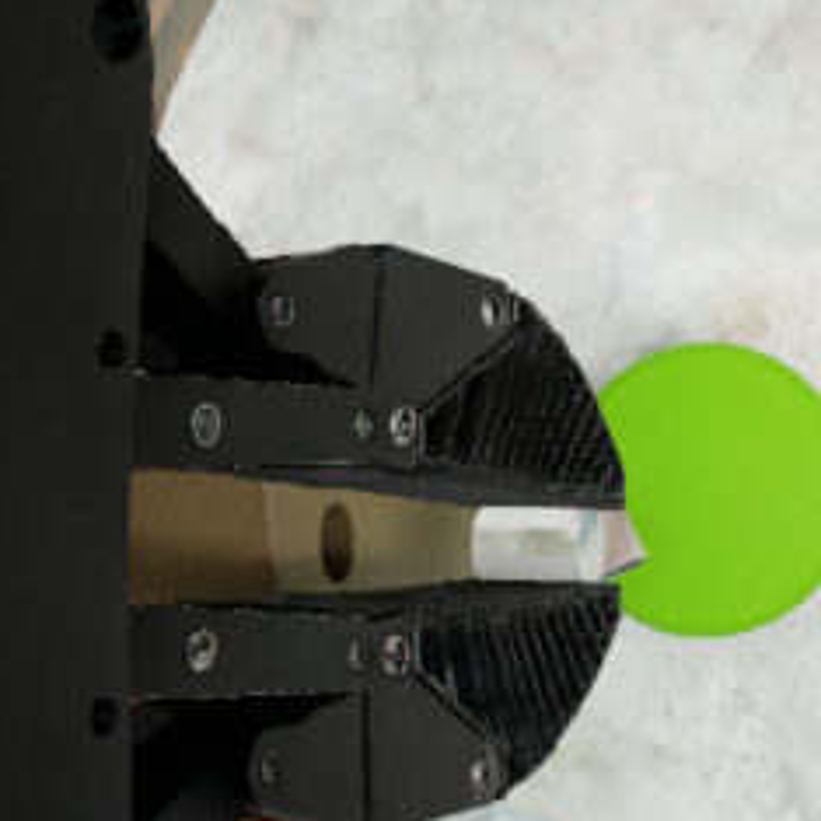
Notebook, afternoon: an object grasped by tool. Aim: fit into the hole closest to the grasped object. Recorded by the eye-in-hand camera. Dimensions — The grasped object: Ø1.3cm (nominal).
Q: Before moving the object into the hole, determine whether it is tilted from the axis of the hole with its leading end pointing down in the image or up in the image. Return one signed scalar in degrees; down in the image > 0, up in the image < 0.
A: -2

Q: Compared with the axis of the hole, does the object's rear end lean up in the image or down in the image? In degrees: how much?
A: down, 2°

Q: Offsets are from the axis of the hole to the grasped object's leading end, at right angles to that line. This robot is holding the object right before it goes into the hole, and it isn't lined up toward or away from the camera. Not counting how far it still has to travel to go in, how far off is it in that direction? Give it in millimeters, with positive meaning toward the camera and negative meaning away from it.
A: -2 mm

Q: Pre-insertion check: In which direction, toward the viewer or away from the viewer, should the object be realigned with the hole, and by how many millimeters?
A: Toward the viewer, 2 mm

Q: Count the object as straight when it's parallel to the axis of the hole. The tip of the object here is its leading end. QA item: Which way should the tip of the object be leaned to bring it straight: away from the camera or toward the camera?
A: The tip should be leaned 7° toward the camera.
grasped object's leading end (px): (486, 543)
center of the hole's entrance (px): (337, 543)
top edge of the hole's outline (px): (336, 502)
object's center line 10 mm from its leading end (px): (541, 544)
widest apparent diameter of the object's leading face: 80 px
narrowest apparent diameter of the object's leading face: 33 px
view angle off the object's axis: 64°
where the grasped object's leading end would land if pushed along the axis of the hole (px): (343, 547)
